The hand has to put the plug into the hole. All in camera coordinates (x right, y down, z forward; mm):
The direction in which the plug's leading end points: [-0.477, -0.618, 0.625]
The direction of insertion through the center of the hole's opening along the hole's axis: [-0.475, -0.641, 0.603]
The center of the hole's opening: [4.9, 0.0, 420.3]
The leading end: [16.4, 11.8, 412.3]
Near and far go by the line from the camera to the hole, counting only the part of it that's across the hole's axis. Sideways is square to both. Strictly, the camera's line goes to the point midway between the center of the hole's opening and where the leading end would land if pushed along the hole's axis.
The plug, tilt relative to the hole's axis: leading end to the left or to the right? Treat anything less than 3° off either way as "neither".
neither
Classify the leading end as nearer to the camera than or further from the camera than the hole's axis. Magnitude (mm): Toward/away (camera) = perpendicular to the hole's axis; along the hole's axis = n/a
further, 3.5 mm
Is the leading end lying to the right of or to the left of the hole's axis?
right
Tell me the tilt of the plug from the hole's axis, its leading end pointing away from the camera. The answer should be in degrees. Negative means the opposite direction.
2
